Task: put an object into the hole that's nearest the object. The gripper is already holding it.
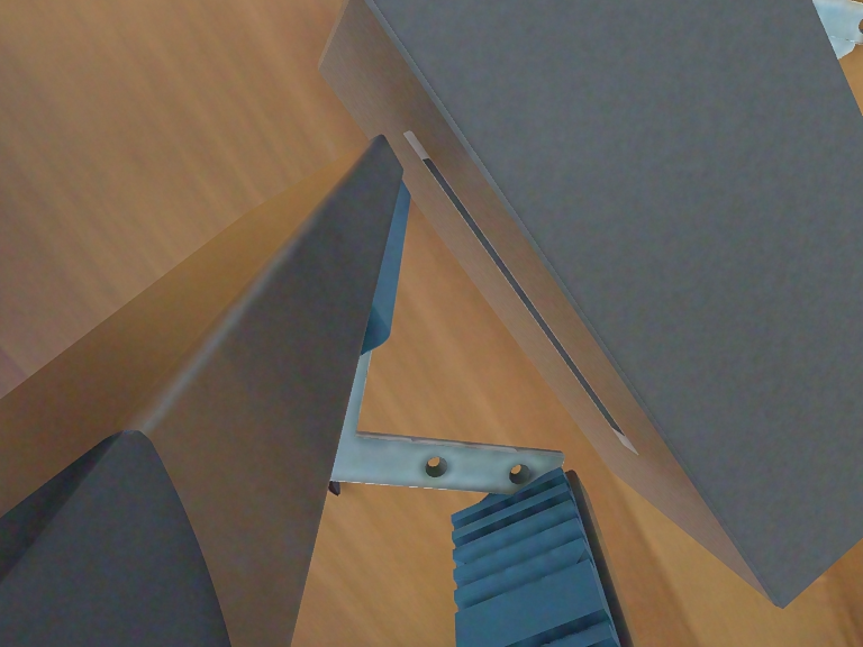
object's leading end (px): [488, 339]
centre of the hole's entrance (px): [530, 307]
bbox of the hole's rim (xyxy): [422, 158, 626, 437]
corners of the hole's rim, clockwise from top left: [422, 159], [429, 158], [626, 437], [611, 427]
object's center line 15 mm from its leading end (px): [406, 397]
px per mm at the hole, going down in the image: 6.7
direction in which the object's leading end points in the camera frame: [0.82, -0.57, 0.03]
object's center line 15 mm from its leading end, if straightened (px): [410, 403]
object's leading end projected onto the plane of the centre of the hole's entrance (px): [529, 306]
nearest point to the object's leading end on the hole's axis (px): [490, 340]

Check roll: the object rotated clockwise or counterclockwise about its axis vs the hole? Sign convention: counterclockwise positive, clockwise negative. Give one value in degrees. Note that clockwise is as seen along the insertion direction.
-2

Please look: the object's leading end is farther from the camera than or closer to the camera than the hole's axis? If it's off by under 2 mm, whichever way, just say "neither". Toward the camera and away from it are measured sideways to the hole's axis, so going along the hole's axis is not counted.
neither

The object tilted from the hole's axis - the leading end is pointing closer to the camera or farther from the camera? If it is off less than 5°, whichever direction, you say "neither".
neither
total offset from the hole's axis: 0.3 mm
